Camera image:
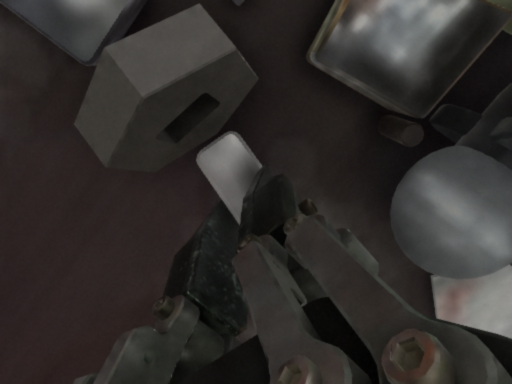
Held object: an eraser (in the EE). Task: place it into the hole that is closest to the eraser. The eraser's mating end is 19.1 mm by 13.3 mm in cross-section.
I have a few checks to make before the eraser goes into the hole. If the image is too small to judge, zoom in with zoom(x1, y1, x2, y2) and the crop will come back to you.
zoom(110, 60, 260, 210)
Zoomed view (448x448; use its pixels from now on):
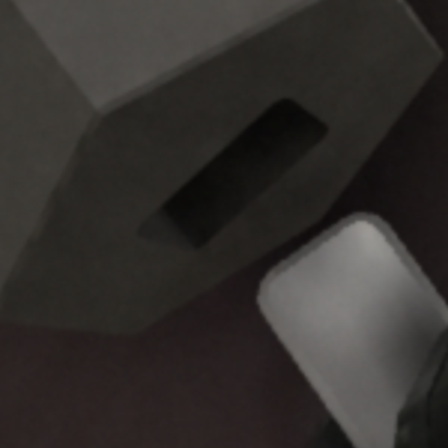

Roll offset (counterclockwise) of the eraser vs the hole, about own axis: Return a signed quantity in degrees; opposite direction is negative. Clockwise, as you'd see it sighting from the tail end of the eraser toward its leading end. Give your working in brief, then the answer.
Across its leading end, its midline runs from [257, 289] to [365, 215]
Matched to the hole, that would run from [261, 291] to [362, 212]
So it's rolled about 14° clockwise
Final answer: -14

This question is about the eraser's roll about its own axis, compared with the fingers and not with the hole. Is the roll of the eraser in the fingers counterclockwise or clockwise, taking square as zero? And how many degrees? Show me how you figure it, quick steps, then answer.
Across its leading end, its midline runs from [257, 289] to [365, 215]
Square in the fingers, that would run from [264, 291] to [360, 211]
So it's rolled about 21° clockwise
Final answer: Clockwise, 21°

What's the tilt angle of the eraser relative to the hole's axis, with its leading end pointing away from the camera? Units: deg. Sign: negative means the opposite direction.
-3

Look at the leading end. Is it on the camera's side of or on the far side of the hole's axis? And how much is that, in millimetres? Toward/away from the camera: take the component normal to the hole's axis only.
Far side, 14.2 mm

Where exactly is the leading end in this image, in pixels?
[311, 252]

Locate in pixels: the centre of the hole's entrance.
[236, 179]

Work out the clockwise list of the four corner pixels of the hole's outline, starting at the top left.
[129, 234], [284, 93], [333, 129], [194, 253]

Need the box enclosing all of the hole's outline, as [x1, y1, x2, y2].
[129, 93, 333, 253]

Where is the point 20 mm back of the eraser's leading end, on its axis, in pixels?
[402, 378]

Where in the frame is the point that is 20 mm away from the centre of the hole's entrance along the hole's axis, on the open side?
[339, 310]

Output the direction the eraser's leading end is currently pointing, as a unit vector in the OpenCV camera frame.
[-0.58, -0.81, 0.08]

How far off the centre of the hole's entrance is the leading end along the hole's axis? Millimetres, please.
8.2 mm

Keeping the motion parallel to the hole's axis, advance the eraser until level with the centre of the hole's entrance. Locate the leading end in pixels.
[273, 204]

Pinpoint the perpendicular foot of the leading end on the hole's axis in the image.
[277, 232]
